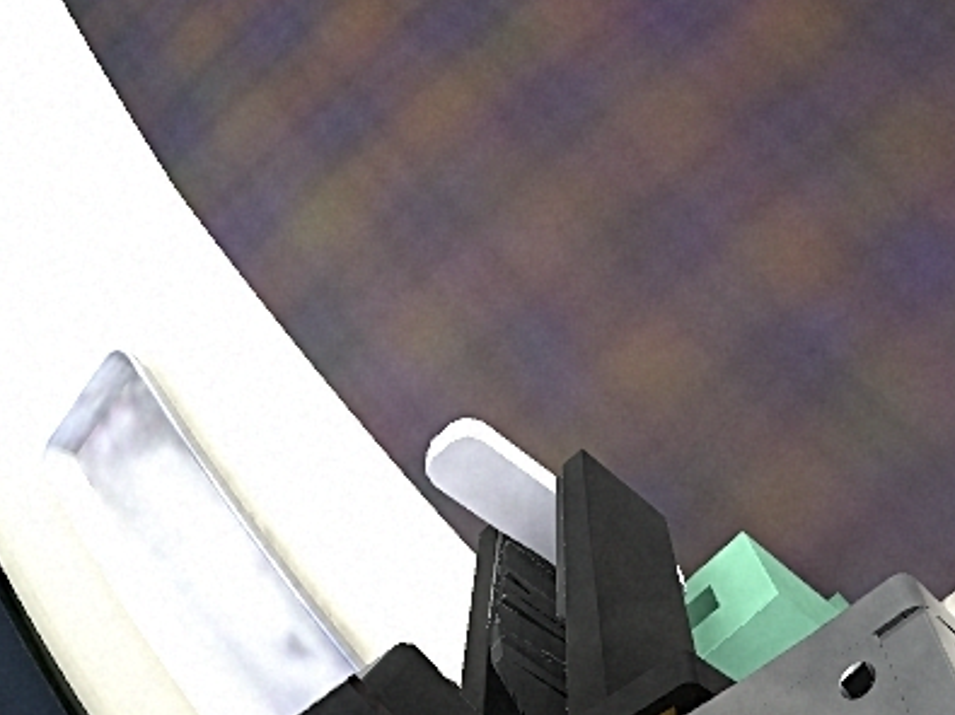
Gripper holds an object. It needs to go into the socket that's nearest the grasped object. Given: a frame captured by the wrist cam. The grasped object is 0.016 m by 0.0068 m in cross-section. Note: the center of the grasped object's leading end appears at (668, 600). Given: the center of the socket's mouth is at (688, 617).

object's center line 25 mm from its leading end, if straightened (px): (601, 551)

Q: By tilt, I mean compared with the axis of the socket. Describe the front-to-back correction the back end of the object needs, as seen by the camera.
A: Leaning away from the camera

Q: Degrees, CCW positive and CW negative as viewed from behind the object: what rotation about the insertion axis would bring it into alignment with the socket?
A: 7°

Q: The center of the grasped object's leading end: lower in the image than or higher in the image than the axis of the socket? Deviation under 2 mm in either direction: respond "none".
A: none
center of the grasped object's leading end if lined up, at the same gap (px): (667, 602)

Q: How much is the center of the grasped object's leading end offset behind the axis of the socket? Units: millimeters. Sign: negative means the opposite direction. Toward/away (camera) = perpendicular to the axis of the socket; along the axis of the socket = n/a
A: 0.1
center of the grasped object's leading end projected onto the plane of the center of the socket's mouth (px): (689, 615)

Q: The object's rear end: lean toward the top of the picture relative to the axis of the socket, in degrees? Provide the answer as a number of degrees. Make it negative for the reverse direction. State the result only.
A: -1
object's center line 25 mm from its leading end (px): (601, 555)

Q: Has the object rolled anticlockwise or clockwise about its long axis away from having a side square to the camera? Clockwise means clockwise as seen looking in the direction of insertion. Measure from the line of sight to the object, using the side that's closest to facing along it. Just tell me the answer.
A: clockwise
